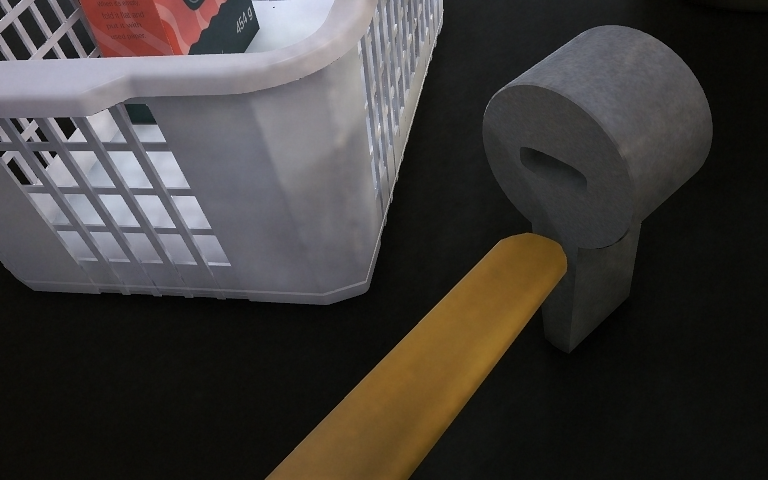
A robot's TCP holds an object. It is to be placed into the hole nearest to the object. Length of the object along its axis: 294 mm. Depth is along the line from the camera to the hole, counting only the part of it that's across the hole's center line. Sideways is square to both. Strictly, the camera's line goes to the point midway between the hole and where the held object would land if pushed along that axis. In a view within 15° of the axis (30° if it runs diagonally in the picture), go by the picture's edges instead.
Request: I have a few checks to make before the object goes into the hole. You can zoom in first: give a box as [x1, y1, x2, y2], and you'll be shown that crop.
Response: [300, 20, 690, 410]
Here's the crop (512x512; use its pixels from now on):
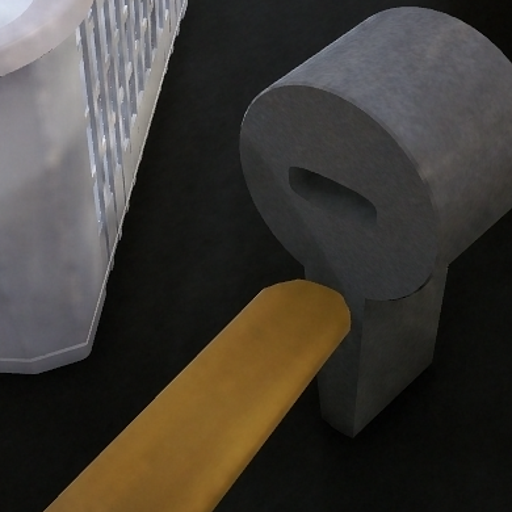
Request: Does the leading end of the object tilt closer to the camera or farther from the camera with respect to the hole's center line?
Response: Farther
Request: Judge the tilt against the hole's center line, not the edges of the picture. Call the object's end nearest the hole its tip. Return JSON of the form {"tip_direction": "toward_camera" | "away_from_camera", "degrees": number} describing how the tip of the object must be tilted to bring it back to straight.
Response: {"tip_direction": "toward_camera", "degrees": 15}
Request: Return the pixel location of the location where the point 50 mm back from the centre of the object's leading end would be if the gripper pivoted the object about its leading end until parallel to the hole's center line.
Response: [142, 443]
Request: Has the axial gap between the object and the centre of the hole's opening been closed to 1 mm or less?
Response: No
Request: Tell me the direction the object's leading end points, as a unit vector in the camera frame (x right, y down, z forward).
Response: [0.58, -0.52, 0.63]
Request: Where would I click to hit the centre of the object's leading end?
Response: [317, 295]
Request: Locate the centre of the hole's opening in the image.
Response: [331, 197]
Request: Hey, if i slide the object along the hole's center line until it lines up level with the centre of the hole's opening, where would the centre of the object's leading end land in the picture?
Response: [358, 260]
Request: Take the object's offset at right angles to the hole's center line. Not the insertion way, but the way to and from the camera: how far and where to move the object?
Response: 6.9 mm closer to the camera
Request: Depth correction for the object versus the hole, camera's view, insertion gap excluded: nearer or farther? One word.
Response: nearer
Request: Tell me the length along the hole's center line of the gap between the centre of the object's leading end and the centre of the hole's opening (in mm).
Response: 13.4 mm
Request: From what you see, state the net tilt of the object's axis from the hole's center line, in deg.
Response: 16°
